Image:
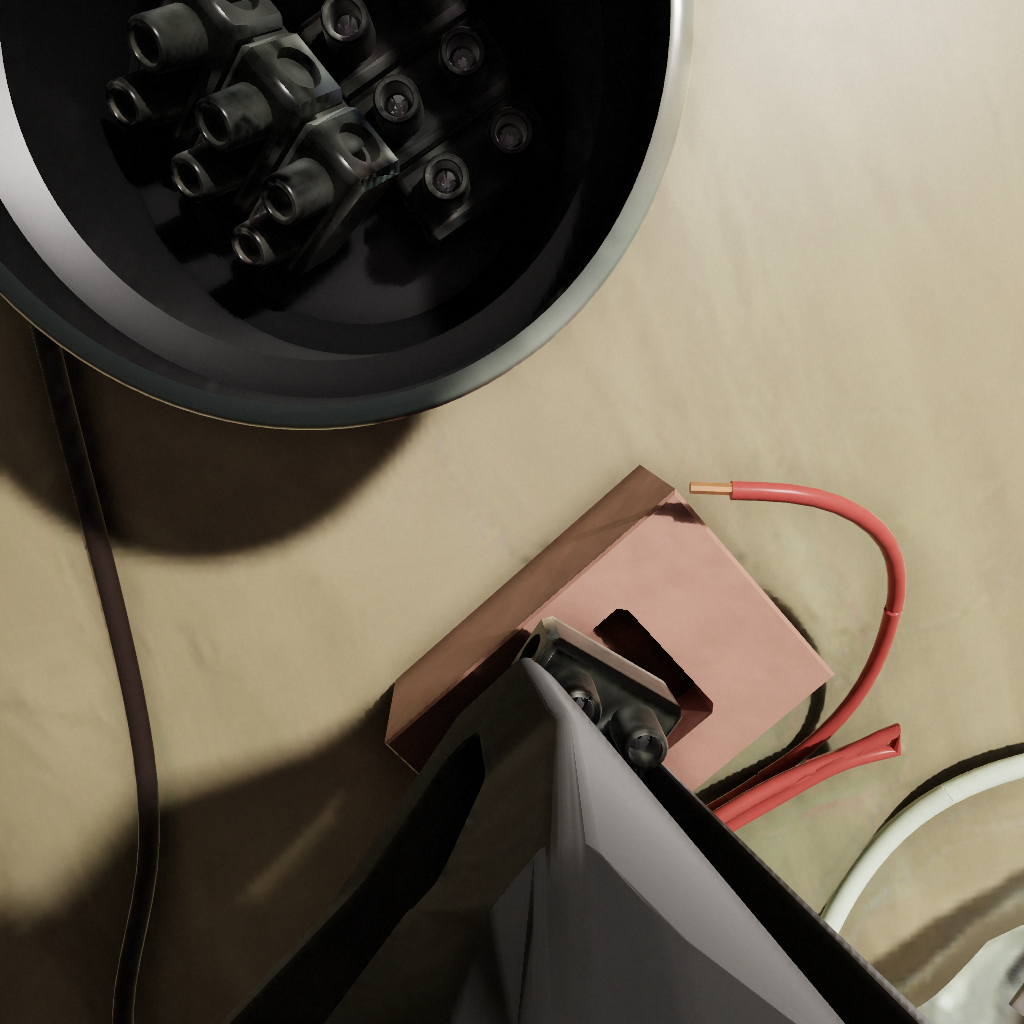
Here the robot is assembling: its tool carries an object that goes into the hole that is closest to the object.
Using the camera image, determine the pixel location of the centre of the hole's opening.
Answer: x=588, y=727

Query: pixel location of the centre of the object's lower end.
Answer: x=546, y=734

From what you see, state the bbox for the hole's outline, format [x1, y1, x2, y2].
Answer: [456, 604, 718, 843]

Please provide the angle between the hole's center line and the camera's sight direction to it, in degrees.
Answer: 29°

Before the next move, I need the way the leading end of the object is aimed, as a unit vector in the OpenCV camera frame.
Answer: [-0.08, -0.22, 0.97]

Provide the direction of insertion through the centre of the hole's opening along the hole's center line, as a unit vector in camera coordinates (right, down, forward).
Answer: [-0.07, -0.21, 0.97]

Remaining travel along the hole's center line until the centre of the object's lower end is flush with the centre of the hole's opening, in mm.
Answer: 6.9 mm

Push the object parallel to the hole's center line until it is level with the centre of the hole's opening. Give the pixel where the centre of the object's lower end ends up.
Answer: x=541, y=712

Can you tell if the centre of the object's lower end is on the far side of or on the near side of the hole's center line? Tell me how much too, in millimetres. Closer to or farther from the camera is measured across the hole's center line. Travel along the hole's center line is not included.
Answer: near side, 4.6 mm

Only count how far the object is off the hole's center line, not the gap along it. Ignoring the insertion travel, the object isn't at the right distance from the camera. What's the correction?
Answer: Move it farther from the camera.

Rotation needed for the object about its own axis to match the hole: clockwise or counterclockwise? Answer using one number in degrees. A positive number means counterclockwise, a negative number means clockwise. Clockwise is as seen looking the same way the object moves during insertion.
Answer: -16

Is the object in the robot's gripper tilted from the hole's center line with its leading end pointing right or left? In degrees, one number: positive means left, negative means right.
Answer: 1

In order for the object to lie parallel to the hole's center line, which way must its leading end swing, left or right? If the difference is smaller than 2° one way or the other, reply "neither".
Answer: neither
